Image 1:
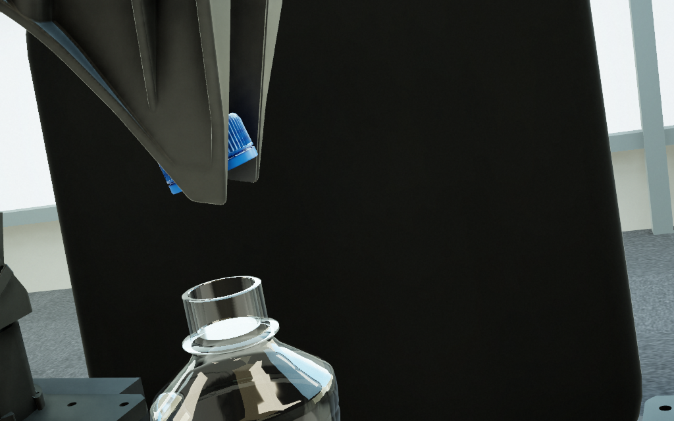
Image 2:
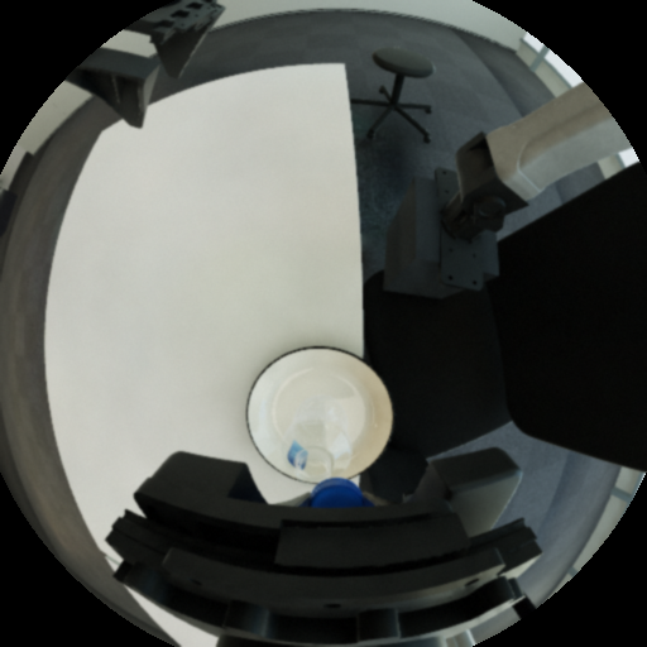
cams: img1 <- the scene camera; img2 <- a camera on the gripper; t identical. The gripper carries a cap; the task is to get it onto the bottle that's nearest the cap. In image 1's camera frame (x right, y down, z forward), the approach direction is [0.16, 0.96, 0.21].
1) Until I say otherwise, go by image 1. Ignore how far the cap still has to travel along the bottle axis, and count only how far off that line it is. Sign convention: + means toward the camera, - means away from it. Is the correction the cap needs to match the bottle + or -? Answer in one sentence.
The correction is +.

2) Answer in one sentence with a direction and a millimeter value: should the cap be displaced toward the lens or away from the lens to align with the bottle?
It should be displaced 16.2 mm toward the lens.

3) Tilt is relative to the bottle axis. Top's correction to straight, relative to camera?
6° toward the camera.

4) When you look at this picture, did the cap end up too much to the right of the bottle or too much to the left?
right
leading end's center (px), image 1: (215, 174)
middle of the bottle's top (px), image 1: (221, 287)
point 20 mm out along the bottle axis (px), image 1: (209, 229)
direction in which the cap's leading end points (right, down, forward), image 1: [0.41, 0.90, 0.13]
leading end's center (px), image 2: (336, 500)
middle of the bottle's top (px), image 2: (312, 473)
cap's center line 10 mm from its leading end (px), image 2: (336, 506)
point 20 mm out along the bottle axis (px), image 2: (310, 488)
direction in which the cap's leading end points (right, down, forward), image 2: [0.04, 0.33, 0.94]
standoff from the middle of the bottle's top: 35.2 mm
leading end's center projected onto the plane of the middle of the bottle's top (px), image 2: (335, 472)
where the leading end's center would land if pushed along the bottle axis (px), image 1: (234, 272)

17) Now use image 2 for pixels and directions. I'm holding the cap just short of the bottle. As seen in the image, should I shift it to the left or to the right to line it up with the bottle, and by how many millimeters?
To the left, 16.9 mm

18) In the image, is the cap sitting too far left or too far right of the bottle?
Right
